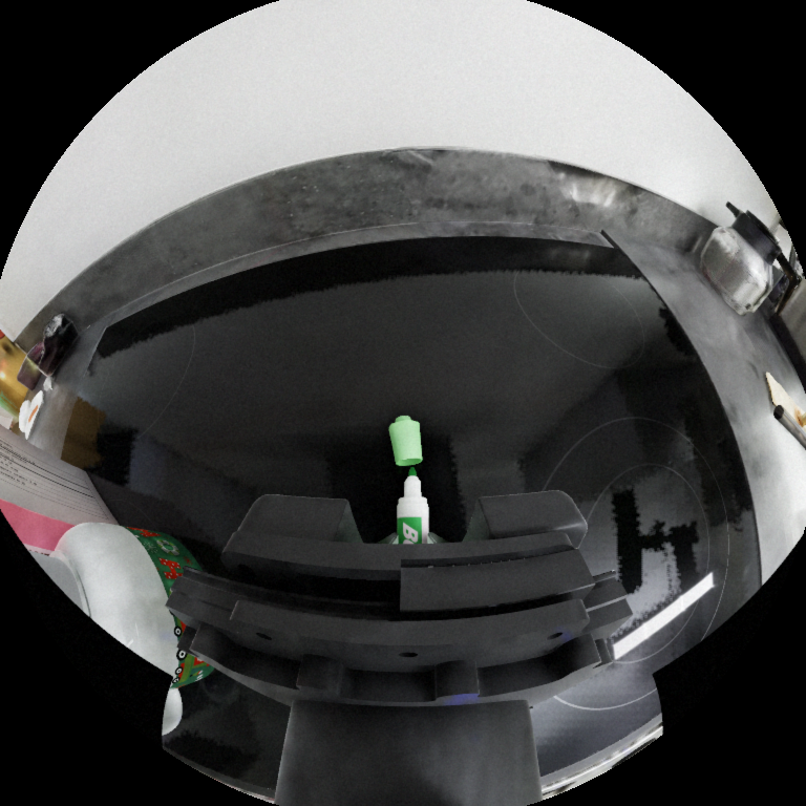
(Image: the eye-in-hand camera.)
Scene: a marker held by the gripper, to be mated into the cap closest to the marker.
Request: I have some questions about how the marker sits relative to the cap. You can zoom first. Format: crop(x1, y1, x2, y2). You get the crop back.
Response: crop(370, 420, 480, 530)
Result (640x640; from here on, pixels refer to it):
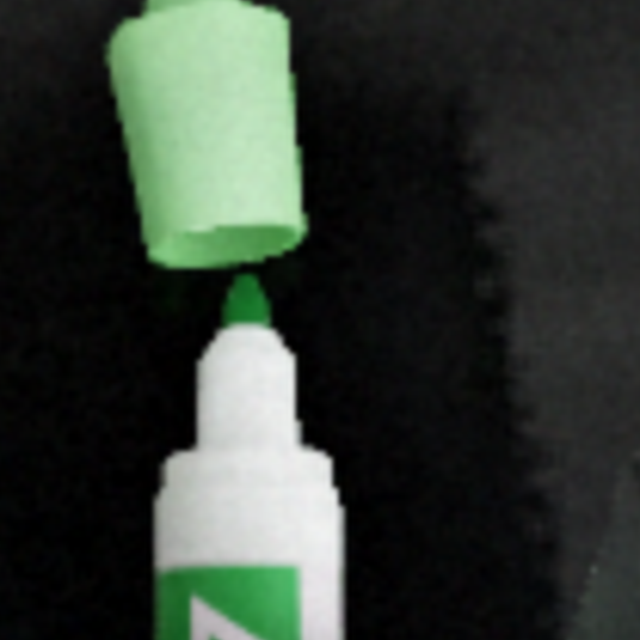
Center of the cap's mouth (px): (226, 245)
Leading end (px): (245, 275)
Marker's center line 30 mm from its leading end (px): (248, 570)
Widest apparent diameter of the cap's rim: 142 px
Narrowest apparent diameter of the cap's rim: 38 px
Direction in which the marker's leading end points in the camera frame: [0.00, -0.87, 0.49]
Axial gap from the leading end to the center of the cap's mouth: 3 mm
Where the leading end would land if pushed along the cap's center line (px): (241, 248)
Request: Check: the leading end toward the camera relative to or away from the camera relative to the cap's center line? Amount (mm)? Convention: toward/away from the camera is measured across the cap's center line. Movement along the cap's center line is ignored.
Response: Hard to tell from this view: probably between 4 mm toward and 6 mm away. I'd look again from closer, or from another side.
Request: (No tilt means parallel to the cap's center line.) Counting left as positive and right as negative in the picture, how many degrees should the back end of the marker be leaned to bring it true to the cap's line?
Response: -7°
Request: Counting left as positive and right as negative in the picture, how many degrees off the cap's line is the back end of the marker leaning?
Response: 7°
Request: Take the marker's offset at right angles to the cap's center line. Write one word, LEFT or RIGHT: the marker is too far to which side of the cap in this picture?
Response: RIGHT
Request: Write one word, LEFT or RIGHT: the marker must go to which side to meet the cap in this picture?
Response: LEFT
